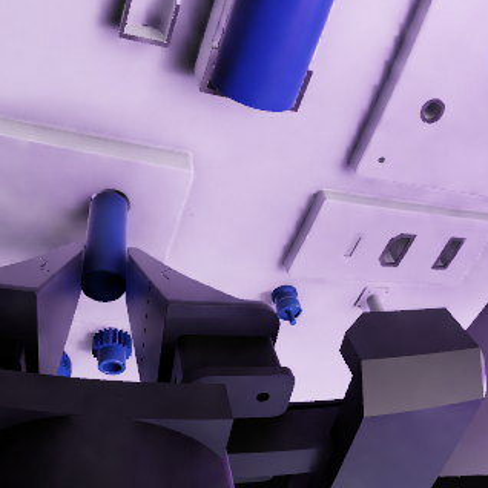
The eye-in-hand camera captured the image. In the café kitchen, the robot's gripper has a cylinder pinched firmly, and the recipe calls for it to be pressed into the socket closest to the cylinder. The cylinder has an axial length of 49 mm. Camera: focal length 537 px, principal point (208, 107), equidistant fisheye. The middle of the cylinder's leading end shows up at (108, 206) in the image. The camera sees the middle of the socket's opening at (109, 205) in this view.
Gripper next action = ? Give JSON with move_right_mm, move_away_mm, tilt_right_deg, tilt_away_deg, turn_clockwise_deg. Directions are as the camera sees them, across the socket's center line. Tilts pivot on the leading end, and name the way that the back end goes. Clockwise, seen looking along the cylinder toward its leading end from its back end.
{"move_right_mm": 0.4, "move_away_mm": 0.6, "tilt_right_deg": 1, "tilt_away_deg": 4, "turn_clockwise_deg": 0}
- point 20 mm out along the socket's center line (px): (108, 236)
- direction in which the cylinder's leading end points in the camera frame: [-0.12, -0.41, 0.90]
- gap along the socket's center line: 1.7 mm
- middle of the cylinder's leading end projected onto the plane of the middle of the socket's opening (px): (109, 204)
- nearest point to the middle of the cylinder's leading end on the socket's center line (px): (109, 207)
